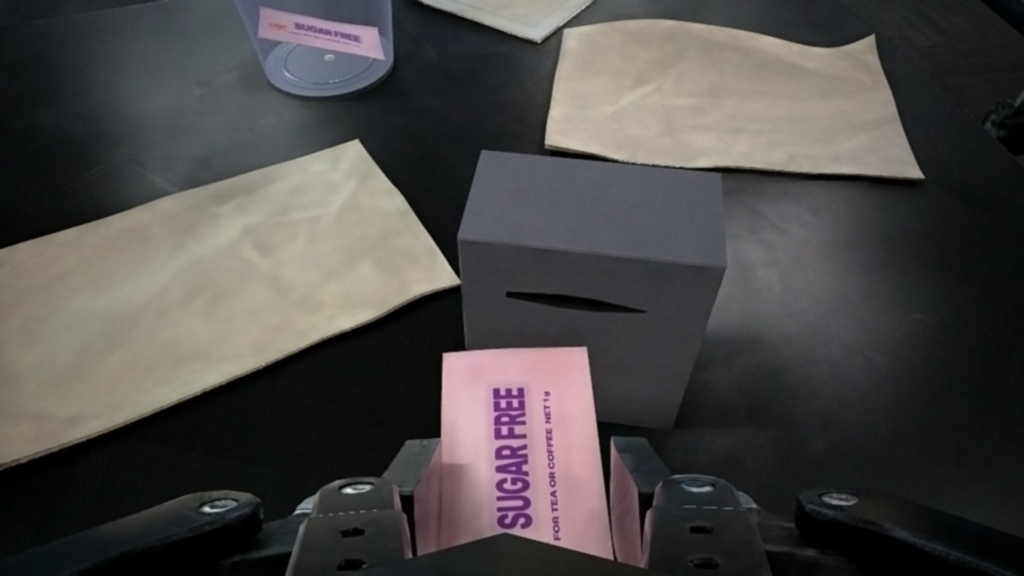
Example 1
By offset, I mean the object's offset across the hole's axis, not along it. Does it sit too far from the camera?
No.
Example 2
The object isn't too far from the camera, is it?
No, it isn't.
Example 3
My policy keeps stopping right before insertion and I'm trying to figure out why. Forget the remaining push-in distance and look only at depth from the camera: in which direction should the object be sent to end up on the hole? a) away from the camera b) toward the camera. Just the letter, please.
a
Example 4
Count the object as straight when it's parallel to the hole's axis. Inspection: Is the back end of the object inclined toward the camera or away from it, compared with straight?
The back end is inclined 2° away from the camera.
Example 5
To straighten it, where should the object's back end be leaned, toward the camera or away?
It should be leaned toward the camera.
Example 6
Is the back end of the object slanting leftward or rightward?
It slants rightward.
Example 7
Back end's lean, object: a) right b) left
a
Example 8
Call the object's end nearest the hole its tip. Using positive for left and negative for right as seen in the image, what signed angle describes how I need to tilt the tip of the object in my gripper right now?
-11°
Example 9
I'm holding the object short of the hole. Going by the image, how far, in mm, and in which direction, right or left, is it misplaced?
13.5 mm, left
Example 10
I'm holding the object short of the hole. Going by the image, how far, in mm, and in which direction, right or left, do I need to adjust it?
13.5 mm, right
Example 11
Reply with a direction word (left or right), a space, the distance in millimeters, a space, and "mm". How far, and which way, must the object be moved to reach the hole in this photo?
right 13.5 mm
